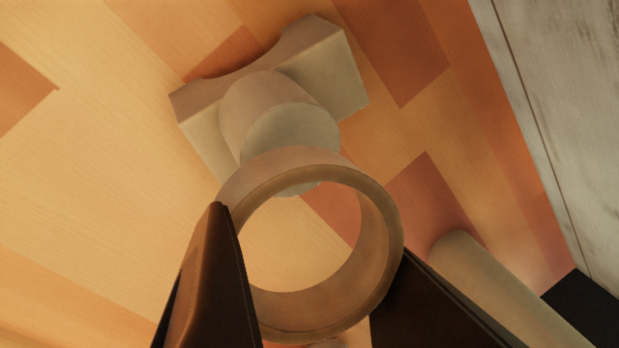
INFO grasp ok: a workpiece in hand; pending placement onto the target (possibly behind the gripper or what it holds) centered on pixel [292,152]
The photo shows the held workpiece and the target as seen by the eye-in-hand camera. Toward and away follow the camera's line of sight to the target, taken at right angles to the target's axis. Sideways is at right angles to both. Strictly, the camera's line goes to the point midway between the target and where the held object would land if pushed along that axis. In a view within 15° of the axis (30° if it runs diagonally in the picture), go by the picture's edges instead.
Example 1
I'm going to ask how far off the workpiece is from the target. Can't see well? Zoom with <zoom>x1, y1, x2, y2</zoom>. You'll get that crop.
<zoom>110, 28, 430, 348</zoom>
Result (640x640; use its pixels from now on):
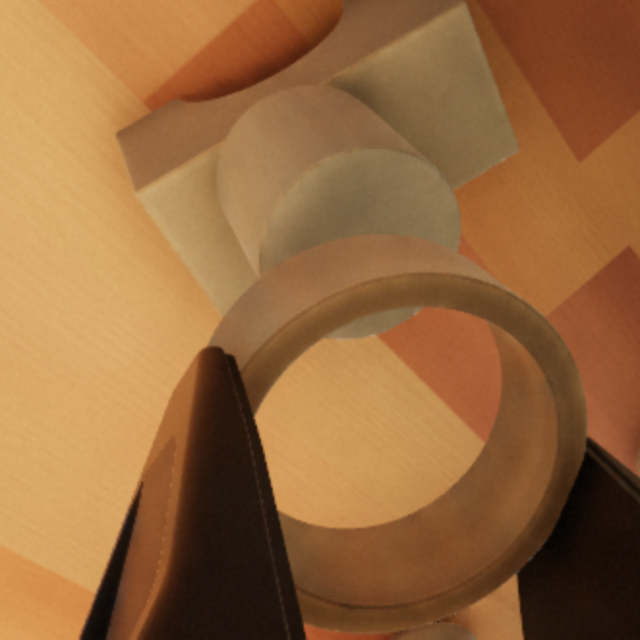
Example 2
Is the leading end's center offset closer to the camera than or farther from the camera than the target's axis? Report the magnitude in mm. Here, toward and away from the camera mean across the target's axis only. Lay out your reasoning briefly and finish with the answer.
Leading end at (368,402), target at (364,249)
Gap along the axis ≈ 22.3 mm
Pushed straight on, it lands at (313,307)
Its miss has a component of 20.2 px farther from the camera
Scale that way ≈ 6.17 px/mm
Offset = 20.2 / 6.17 = 3.3 mm
Answer: 3.3 mm farther
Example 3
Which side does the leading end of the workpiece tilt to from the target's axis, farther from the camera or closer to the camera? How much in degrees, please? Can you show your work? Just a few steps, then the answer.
If it were straight, the workpiece would be seen about 41° from end-on
It's seen about 29° from end-on
Its back end leans 41 - 29 = 12° closer to the camera, so its leading end points farther from the camera
Answer: 12° farther
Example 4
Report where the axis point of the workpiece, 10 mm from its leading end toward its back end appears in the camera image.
(393,441)
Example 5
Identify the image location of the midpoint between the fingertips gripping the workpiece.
(383,410)
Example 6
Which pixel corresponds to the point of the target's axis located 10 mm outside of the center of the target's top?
(391,284)
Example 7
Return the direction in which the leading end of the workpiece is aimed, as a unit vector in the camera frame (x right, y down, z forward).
[-0.29, -0.30, 0.91]
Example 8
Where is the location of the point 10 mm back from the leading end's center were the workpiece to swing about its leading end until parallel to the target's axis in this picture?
(400,456)
